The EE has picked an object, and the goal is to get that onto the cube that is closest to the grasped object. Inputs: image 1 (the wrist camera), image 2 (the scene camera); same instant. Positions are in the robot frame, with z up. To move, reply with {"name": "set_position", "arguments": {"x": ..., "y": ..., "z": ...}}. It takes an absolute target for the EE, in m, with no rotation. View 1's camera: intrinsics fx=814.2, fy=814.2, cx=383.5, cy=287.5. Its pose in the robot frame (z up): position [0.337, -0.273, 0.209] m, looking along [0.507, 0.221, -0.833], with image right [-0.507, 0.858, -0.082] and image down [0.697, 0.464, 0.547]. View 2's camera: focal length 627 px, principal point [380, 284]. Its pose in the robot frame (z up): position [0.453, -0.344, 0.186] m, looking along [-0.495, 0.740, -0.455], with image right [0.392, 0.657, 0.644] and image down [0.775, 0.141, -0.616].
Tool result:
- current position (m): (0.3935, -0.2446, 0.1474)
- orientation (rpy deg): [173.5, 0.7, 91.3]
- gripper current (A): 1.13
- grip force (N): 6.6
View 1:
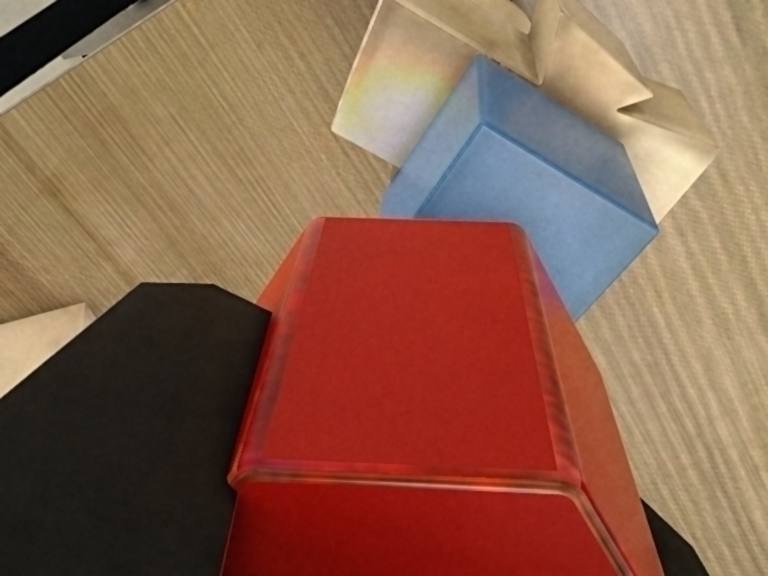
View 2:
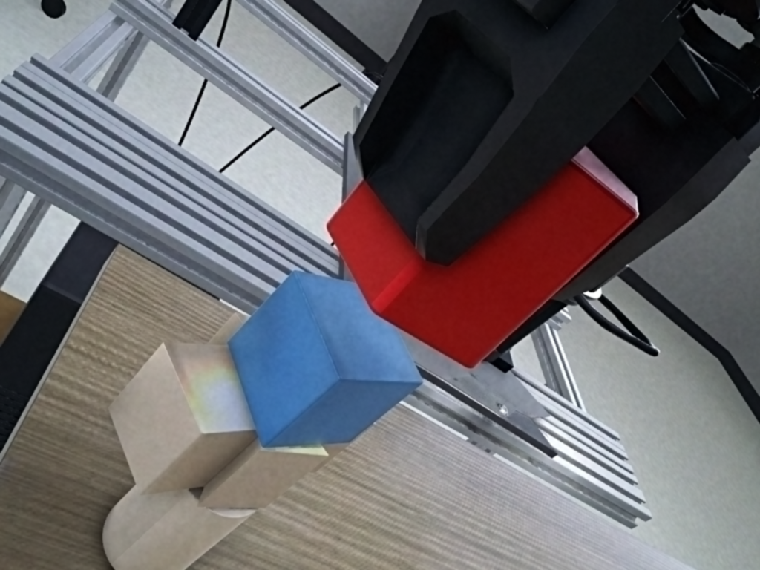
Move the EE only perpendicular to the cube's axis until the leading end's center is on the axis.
{"name": "set_position", "arguments": {"x": 0.3861, "y": -0.2343, "z": 0.1474}}

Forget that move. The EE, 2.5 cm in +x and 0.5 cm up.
{"name": "set_position", "arguments": {"x": 0.4185, "y": -0.2446, "z": 0.1524}}
